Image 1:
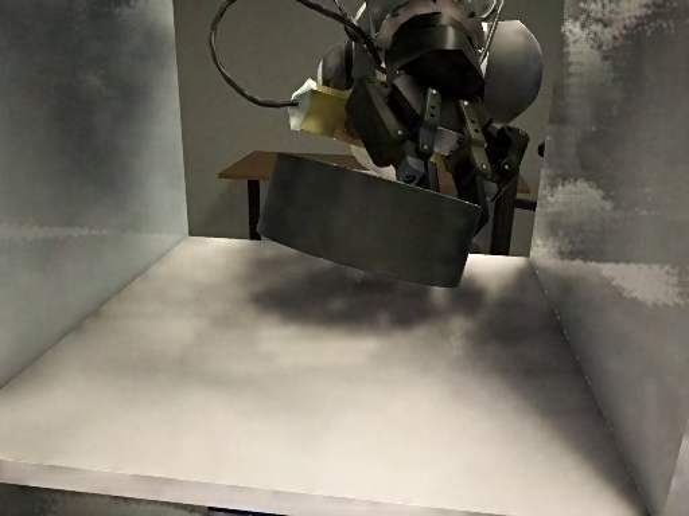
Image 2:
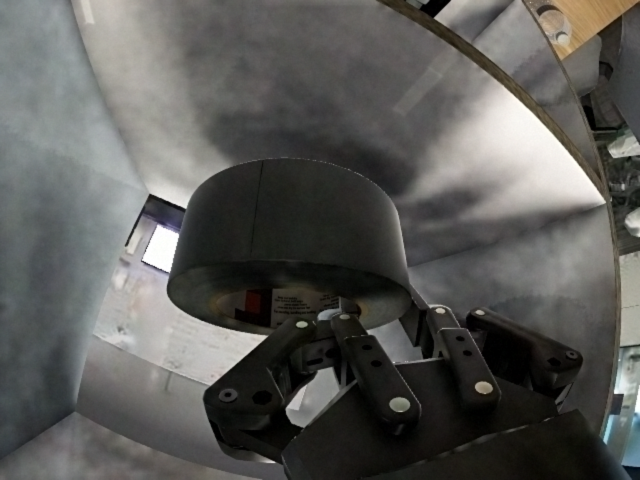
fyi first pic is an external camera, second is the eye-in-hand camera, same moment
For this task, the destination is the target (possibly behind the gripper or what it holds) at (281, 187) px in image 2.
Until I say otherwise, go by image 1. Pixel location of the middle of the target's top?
(326, 321)
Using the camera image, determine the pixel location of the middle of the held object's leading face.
(357, 256)
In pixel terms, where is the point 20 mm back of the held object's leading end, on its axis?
(366, 225)
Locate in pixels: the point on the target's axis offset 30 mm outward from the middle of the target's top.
(326, 276)
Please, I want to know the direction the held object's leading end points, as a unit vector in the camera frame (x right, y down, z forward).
[-0.26, 0.96, 0.10]
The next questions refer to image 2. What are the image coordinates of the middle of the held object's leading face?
(291, 235)
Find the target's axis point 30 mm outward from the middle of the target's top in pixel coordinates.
(265, 224)
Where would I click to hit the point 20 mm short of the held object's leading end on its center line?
(290, 265)
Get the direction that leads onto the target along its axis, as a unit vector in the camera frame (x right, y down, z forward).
[0.29, -0.90, 0.34]
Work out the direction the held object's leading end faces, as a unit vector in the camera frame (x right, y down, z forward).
[0.00, -0.86, 0.51]
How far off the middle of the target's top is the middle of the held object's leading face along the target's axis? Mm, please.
36.7 mm
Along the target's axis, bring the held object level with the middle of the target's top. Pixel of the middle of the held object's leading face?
(309, 185)
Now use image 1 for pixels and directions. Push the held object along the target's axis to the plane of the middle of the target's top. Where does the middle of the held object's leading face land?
(355, 310)
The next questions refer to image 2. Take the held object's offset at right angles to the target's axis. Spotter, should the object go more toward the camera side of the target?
No
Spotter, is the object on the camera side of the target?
Yes
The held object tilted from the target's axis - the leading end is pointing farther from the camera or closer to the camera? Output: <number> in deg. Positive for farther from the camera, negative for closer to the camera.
14.4
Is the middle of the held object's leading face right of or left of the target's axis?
Right
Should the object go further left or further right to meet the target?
left
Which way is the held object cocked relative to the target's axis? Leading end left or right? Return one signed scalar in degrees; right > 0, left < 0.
-13.4
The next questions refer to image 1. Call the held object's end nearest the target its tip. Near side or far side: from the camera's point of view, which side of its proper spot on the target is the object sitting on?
Far side
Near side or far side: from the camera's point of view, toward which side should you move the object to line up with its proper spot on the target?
Near side
